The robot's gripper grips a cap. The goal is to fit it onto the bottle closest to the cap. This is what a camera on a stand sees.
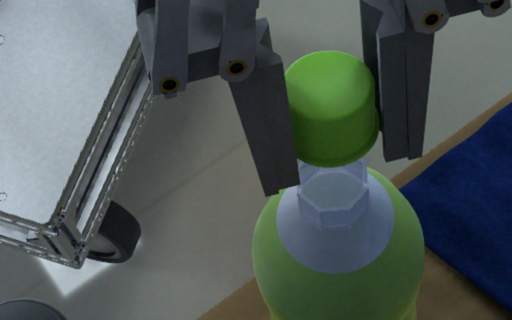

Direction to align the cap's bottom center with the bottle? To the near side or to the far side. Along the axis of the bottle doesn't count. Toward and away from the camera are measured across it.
near side

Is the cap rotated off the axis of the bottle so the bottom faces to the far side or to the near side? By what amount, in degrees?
near side, 8.3°

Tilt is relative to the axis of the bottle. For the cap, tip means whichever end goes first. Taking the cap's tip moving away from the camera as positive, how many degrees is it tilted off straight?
-8.3°
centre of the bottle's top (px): [331, 177]
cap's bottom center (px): [329, 126]
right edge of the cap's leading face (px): [379, 122]
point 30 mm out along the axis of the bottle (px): [328, 139]
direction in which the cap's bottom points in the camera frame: [0.09, 0.55, 0.83]
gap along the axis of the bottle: 24.5 mm
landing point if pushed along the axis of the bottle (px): [332, 157]
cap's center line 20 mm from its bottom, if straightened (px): [327, 97]
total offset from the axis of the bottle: 7.6 mm
